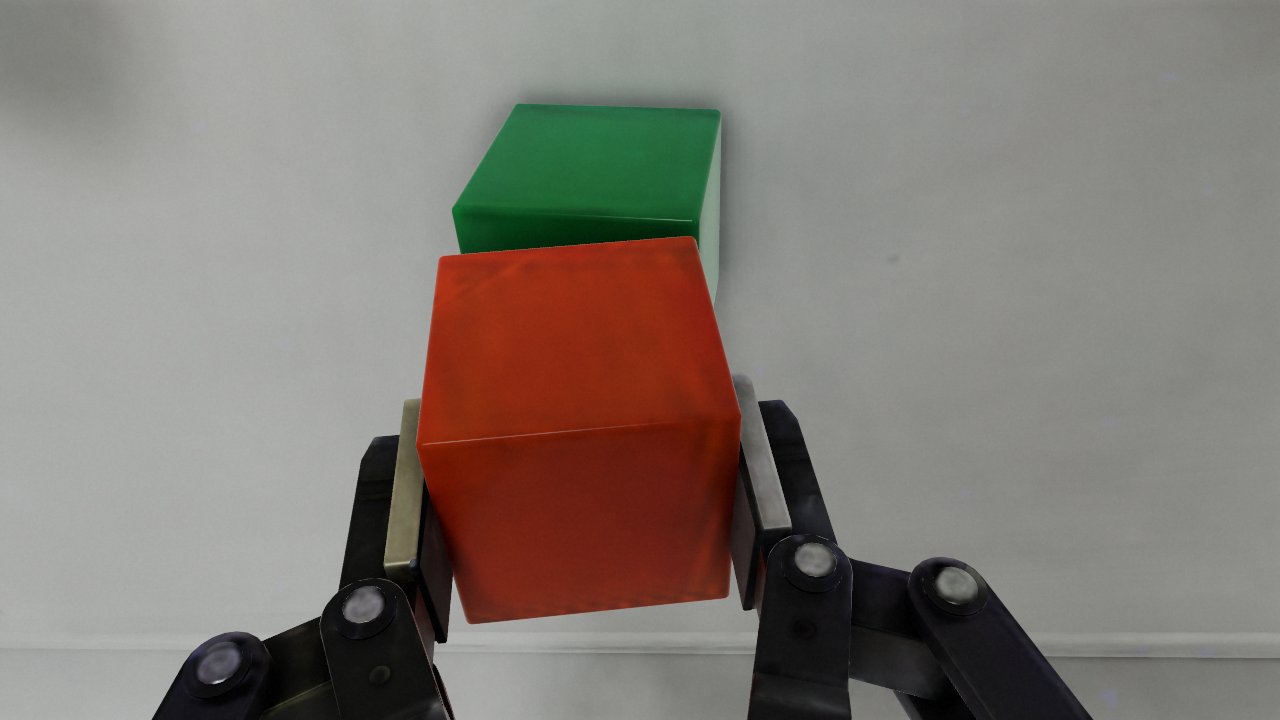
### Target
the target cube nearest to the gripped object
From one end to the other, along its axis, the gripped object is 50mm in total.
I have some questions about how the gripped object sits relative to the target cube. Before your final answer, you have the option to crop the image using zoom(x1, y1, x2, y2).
zoom(290, 70, 800, 580)
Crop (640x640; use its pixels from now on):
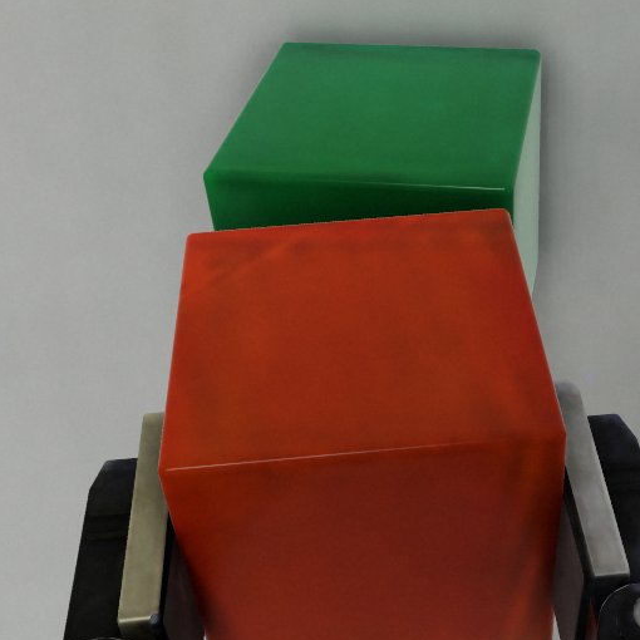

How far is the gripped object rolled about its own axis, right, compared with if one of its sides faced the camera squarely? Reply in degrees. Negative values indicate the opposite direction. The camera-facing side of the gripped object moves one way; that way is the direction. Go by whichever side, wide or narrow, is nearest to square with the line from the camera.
-1

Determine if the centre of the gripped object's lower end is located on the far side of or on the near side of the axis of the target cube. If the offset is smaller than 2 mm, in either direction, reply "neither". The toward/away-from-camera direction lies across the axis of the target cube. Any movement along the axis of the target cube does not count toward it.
neither

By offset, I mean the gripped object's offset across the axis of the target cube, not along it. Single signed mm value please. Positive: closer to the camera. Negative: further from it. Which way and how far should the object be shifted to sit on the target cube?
1.5
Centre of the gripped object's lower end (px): [360, 339]
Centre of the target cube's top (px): [365, 304]
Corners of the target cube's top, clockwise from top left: [197, 172], [513, 187], [513, 420], [245, 399]
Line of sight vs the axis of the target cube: 40°
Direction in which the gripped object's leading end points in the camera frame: [-0.10, -0.66, 0.75]
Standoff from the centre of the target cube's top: 0.74 cm
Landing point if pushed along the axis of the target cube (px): [369, 312]
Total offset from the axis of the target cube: 0.19 cm
